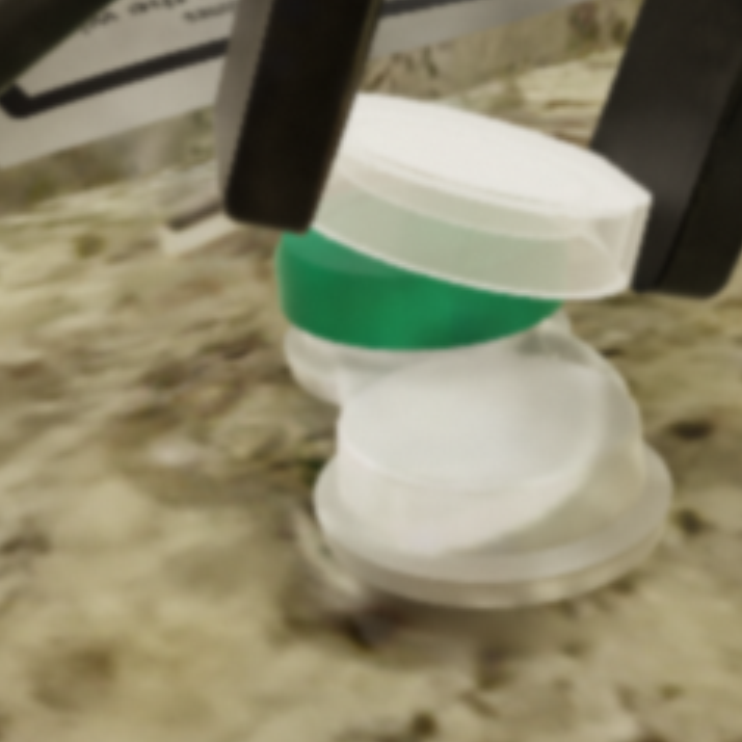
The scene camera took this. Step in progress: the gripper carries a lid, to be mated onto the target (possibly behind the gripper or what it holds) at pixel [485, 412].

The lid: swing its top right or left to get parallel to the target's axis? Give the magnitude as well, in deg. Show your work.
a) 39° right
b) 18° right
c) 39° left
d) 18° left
Bottom at (450, 227)
10 mm back along its center line: (481, 116)
If it were straight, that would be at (445, 116)
The difference has a component of 36.8 px right
At about 11.95 px/mm, that's 36.8 / 11.95 = 3.1 mm
Its top leans asin(3.1 / 10) = 18° that way, so its bottom points left
Answer: d
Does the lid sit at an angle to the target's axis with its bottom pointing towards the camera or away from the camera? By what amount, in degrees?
6° towards
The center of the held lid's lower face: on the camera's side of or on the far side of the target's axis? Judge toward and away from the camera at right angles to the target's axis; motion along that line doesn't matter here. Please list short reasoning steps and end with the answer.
Bottom at (450, 227), target at (485, 412)
Gap along the axis ≈ 16.5 mm
Pushed straight on, it lands at (459, 395)
Its miss has a component of 17.5 px away from the camera
Scale that way ≈ 5.14 px/mm
Offset = 17.5 / 5.14 = 3.4 mm
Answer: far side
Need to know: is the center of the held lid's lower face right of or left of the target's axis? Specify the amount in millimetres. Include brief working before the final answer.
Bottom at (450, 227), target at (485, 412)
Gap along the axis ≈ 16.5 mm
Pushed straight on, it lands at (459, 395)
Its miss has a component of 25.3 px left
Scale that way ≈ 11.07 px/mm
Offset = 25.3 / 11.07 = 2.3 mm
Answer: 2.3 mm left
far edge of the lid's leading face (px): (445, 184)
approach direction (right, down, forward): [0.09, 0.90, 0.42]
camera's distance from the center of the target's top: 12.5 cm
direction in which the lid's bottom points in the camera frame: [-0.23, 0.91, 0.35]
